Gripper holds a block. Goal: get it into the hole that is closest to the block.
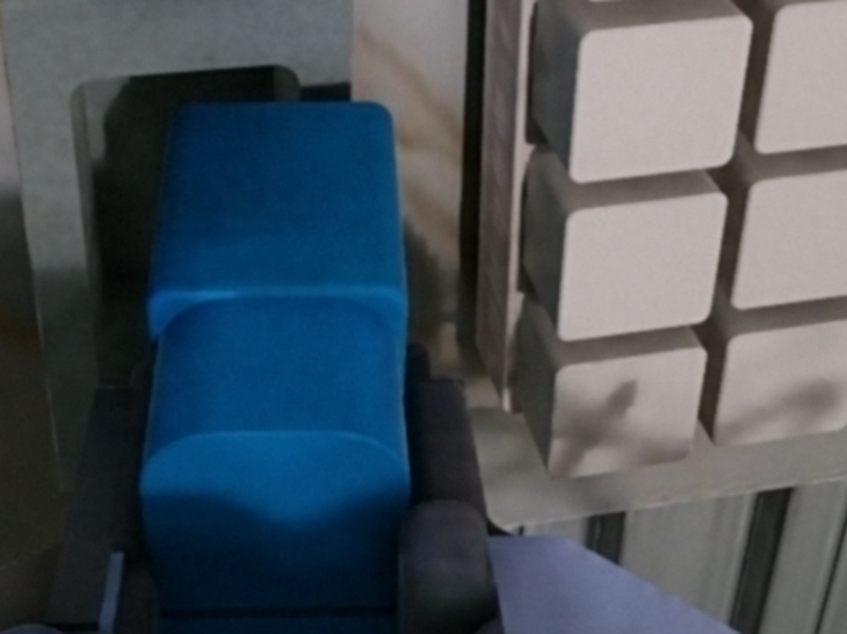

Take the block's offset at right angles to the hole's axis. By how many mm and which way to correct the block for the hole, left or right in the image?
14 mm left

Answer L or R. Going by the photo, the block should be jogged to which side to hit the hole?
L

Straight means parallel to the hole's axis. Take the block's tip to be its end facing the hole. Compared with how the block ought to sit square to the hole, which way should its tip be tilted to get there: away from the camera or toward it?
Away from the camera

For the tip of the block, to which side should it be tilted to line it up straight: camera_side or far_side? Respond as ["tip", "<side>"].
["tip", "far_side"]

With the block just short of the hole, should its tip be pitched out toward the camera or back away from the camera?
Back away from the camera

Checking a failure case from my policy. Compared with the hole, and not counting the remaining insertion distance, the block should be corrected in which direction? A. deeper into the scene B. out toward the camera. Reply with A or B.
B

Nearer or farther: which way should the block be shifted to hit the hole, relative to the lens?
Nearer

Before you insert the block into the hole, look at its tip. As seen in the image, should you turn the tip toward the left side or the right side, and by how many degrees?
The left side, 8.7 degrees

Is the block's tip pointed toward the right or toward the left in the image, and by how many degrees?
Toward the right, 8.7°
